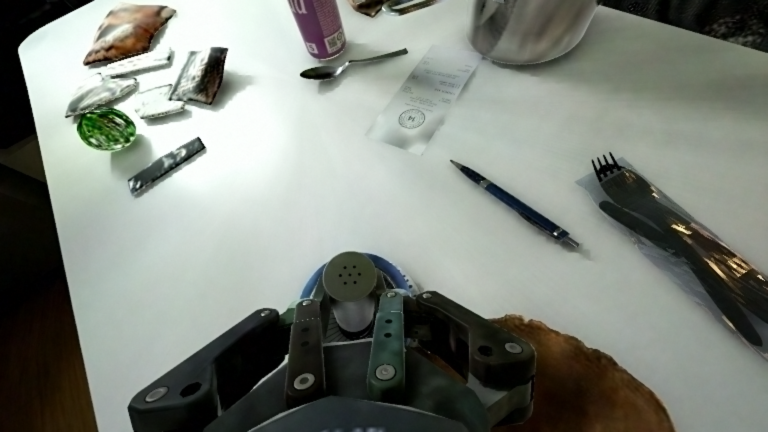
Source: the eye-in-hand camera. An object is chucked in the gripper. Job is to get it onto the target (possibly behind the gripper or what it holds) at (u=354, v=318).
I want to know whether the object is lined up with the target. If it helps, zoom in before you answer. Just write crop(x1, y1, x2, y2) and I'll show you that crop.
crop(260, 240, 400, 380)
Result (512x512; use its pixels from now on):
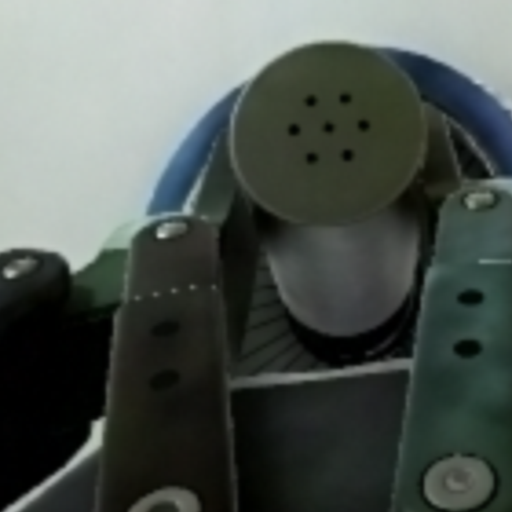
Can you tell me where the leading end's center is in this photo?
(345, 260)
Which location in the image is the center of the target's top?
(346, 286)
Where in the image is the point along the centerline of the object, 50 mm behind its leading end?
(336, 187)
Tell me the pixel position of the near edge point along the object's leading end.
(408, 292)
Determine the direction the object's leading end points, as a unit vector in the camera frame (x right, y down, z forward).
[-0.06, 0.57, 0.82]
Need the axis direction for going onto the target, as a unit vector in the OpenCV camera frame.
[0.15, 0.45, 0.88]
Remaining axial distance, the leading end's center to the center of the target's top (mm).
Can't tell exactly from this far: roughly 1 to 26 mm. A closer look would help.
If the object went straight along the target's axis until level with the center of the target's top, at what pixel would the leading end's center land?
(351, 263)
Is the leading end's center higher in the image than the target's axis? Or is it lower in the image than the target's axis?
higher
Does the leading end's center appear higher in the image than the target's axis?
yes
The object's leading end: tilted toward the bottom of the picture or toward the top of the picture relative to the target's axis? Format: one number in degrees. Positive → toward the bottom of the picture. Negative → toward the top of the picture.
12
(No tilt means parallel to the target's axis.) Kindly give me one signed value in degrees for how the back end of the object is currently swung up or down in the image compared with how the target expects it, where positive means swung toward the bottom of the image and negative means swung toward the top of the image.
-12°
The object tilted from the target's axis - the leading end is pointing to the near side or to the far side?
far side
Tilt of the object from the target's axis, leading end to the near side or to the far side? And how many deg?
far side, 8 degrees
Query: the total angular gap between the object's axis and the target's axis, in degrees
14 degrees
